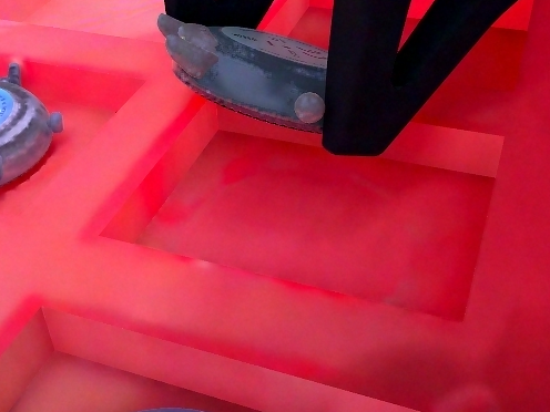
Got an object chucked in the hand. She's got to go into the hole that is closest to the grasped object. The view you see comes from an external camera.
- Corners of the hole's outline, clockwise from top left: (213,89), (505,136), (466,326), (97,237)
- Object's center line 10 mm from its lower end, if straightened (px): (270,56)
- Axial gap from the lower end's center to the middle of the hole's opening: 14.0 mm
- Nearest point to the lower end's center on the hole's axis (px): (313,126)
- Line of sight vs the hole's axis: 51°
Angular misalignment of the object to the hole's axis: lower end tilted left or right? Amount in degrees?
Left, 18°
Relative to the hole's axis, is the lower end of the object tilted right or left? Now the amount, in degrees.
Left, 18°
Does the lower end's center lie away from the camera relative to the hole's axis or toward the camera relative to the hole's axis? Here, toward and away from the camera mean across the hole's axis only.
Away
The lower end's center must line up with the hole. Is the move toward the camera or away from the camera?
Toward
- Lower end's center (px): (272,99)
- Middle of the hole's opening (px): (313,184)
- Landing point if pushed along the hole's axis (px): (274,155)
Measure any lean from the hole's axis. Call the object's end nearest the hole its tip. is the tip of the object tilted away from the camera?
no
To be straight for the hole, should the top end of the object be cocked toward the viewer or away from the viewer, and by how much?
Toward the viewer, 19°
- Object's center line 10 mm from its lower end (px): (286,52)
